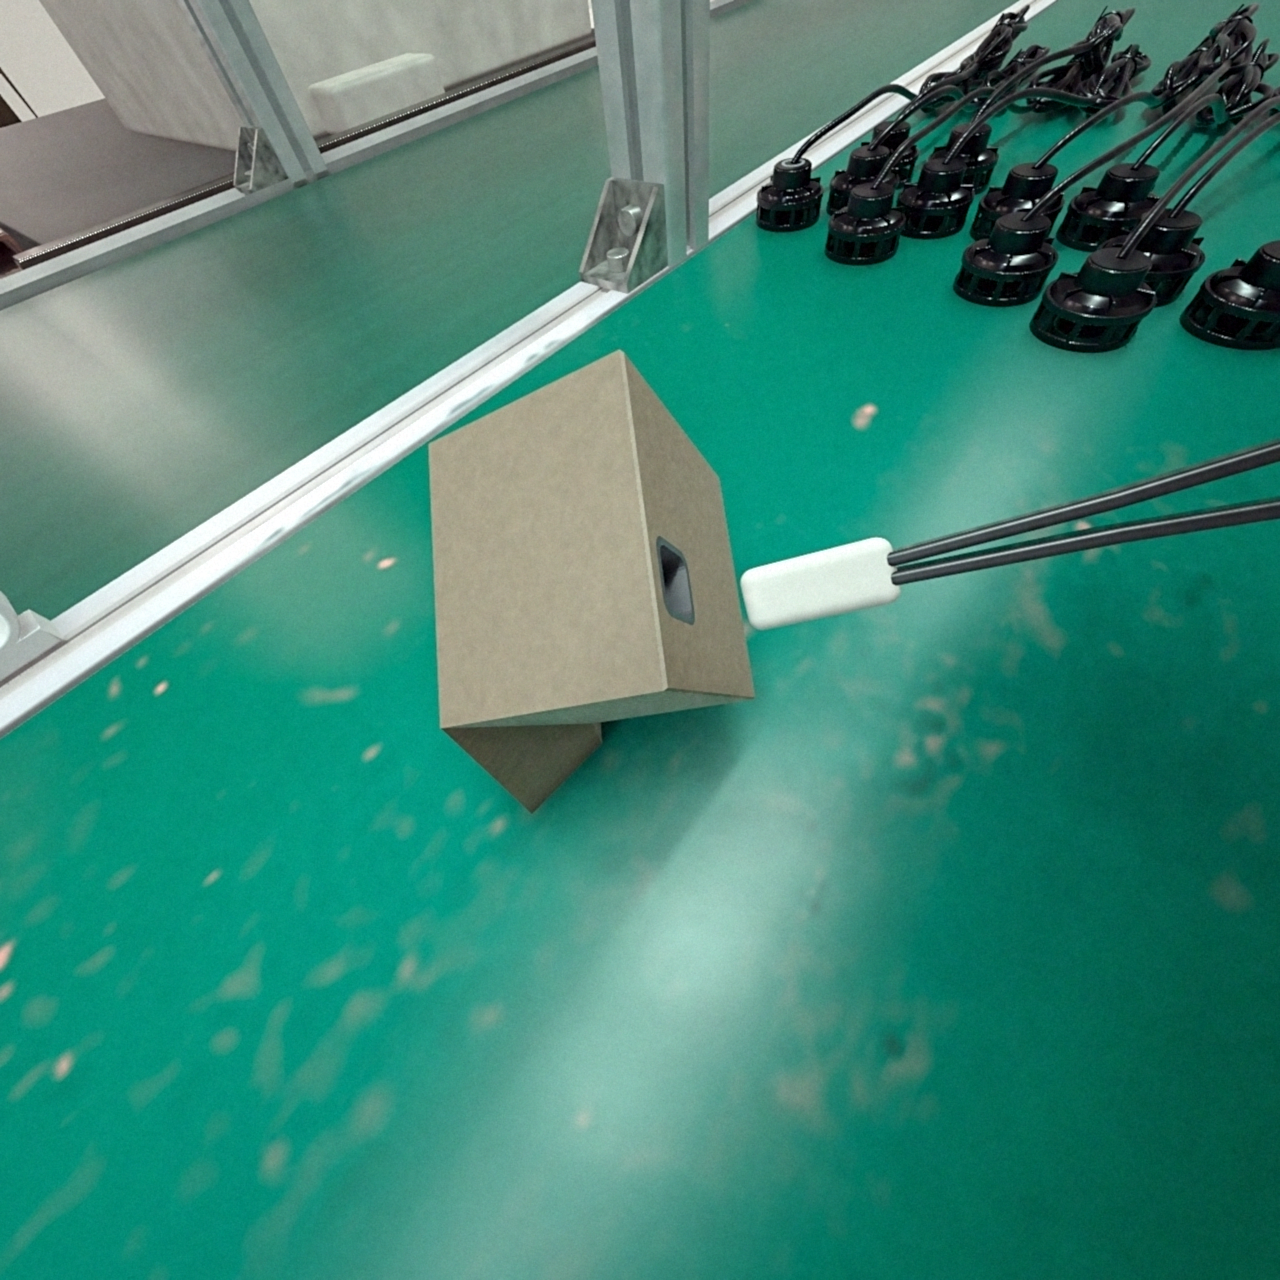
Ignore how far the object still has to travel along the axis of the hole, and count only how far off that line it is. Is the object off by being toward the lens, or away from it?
Toward the lens, 4 mm.

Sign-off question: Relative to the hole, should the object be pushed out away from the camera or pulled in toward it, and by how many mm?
Out away from the camera, 4 mm

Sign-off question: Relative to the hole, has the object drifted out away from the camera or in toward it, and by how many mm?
In toward the camera, 4 mm

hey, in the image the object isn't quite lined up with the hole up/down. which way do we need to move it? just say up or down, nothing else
up

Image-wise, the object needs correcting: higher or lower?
Higher

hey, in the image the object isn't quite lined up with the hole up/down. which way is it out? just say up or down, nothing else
down
